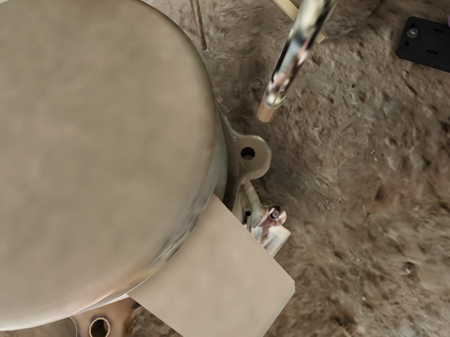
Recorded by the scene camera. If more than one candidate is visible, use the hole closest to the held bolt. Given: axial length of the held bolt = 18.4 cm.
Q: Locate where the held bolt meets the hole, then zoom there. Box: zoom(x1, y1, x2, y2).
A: zoom(160, 0, 350, 190)
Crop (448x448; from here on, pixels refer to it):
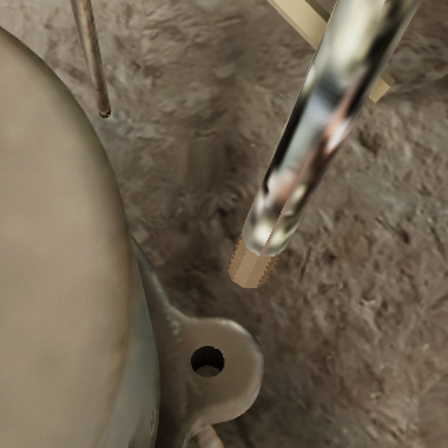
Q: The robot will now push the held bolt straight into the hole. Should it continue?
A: No. Swing the held bolt's top 10° left and 3° closer to the camera, pivoting on its lower end. Shift the held bolt 5 mm left and 1 mm farther from the camera. Then slide it straight in.
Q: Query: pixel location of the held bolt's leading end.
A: (247, 271)
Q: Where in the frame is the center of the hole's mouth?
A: (207, 361)
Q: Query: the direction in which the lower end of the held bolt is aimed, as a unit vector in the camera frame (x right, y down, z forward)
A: [-0.11, 0.33, 0.94]
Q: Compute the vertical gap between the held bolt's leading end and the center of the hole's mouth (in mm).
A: 35
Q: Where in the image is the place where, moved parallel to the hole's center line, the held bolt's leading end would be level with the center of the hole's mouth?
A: (234, 368)
